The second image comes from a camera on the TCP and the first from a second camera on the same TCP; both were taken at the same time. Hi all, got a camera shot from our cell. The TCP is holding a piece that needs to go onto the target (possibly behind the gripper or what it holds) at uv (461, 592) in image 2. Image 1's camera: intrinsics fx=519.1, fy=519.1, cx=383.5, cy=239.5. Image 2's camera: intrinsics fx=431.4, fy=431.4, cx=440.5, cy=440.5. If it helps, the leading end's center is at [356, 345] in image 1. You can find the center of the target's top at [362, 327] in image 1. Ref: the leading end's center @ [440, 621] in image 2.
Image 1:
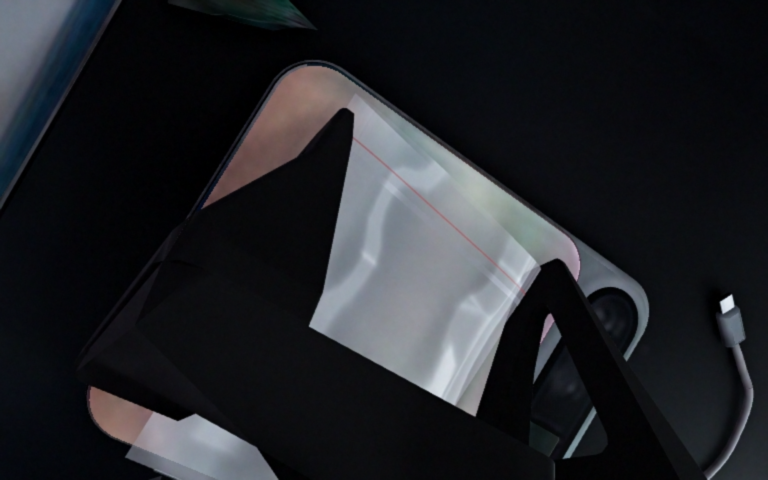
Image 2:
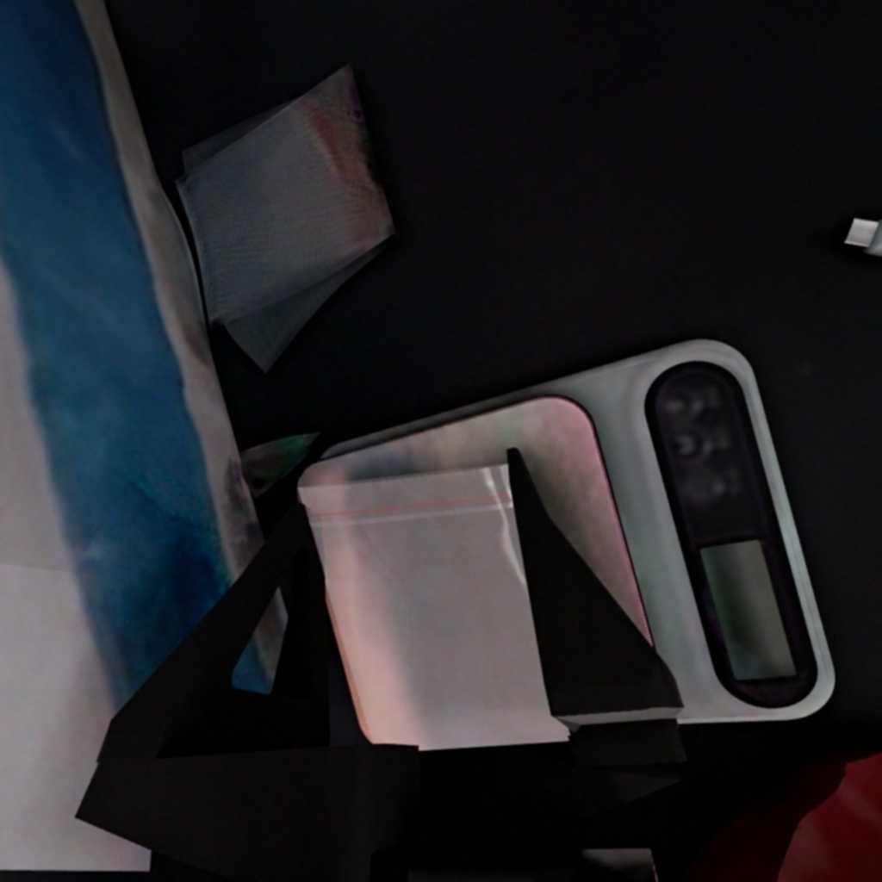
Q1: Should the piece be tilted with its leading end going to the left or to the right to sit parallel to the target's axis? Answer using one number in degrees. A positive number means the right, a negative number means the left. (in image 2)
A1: 4
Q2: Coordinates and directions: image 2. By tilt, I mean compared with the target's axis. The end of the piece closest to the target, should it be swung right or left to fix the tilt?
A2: It should be swung right.
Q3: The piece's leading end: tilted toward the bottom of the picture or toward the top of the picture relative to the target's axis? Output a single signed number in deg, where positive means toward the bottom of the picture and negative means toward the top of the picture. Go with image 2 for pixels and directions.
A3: -1
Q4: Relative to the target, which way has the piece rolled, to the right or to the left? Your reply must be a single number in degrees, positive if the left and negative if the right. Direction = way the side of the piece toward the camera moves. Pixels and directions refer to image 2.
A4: -1
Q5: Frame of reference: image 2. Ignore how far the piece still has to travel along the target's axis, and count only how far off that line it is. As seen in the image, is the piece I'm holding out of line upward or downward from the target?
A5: downward
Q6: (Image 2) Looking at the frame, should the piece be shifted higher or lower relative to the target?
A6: Higher
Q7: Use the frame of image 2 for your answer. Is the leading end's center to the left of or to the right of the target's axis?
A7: Left
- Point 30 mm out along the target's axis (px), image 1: [388, 359]
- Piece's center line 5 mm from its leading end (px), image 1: [361, 352]
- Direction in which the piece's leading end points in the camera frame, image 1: [-0.30, -0.20, 0.93]
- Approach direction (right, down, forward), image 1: [-0.27, -0.13, 0.96]
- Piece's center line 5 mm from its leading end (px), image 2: [437, 629]
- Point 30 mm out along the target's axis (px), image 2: [436, 632]
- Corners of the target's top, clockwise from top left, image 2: [287, 468], [583, 383], [683, 751], [365, 756]
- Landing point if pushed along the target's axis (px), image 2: [453, 601]
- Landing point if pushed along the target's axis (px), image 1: [346, 329]
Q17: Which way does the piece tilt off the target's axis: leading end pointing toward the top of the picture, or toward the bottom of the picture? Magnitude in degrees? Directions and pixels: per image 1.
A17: Up, 4 degrees
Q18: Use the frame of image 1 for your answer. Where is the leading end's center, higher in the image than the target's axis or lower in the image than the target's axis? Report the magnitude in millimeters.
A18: Lower, 0.3 mm
